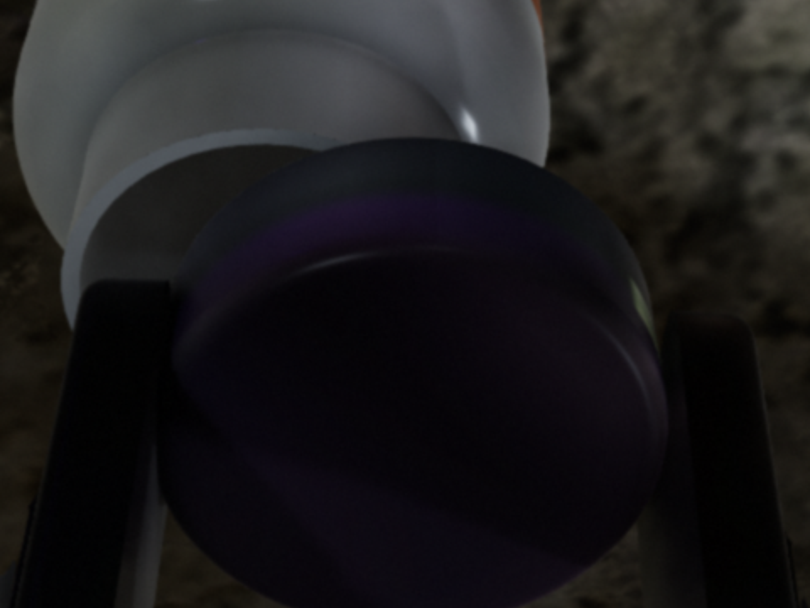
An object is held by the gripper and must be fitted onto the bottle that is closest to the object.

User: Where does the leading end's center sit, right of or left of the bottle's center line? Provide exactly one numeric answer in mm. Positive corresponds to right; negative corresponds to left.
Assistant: +11.8
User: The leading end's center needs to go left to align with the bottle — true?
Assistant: Yes
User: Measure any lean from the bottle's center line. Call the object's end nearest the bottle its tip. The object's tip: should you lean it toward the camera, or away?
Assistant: toward
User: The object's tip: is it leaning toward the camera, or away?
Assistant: away
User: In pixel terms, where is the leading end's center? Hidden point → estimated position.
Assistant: [410, 334]
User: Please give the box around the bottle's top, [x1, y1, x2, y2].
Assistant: [63, 128, 474, 439]
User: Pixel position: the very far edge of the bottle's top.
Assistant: [264, 441]
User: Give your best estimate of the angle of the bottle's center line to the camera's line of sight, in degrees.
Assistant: 42
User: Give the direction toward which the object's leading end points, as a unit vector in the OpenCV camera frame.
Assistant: [-0.05, -0.48, 0.88]
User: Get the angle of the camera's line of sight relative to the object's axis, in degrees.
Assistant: 40
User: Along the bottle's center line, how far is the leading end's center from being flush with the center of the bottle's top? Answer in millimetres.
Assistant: 4.7 mm
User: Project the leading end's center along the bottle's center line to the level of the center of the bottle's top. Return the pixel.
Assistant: [410, 295]
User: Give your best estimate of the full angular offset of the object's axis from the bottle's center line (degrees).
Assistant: 3
